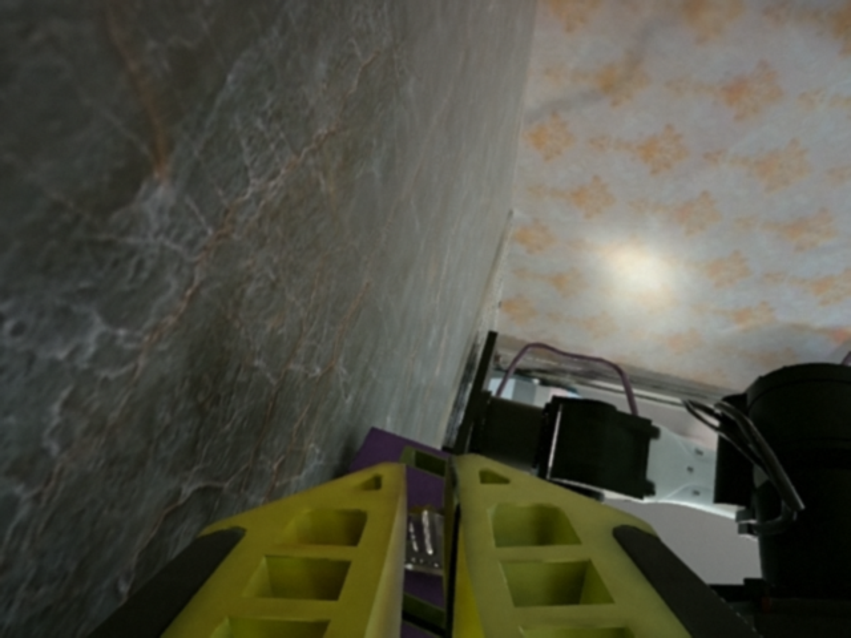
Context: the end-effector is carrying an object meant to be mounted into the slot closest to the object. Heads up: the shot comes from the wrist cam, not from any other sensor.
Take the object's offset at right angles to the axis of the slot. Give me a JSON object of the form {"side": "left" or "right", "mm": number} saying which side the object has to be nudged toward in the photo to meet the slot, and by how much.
{"side": "left", "mm": 7.9}

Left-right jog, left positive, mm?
7.9 mm

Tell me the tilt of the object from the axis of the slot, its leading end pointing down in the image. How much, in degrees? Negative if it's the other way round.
-4

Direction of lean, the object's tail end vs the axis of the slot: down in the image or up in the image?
down

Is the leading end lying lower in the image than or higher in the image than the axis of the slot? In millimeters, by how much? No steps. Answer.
higher, 7.7 mm

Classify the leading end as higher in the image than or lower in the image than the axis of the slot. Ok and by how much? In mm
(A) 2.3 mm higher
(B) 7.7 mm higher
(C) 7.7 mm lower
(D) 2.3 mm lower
B

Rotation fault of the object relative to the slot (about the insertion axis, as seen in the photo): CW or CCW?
CCW

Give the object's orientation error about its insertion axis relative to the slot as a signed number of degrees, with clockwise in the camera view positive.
-12°

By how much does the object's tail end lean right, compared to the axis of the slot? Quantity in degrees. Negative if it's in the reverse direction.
-1

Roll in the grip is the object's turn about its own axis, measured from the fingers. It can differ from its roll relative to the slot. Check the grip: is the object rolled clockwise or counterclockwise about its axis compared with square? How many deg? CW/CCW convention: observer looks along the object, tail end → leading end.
clockwise, 10 degrees
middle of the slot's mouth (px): (403, 606)
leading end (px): (433, 572)
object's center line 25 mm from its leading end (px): (431, 546)
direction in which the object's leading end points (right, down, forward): [0.03, 0.64, 0.77]

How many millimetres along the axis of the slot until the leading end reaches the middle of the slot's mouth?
Can't tell exactly from nearly end-on: probably 0 to 12 mm. A look from the side would settle it.
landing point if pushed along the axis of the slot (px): (433, 573)
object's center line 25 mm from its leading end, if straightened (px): (432, 539)
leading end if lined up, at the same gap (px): (402, 605)
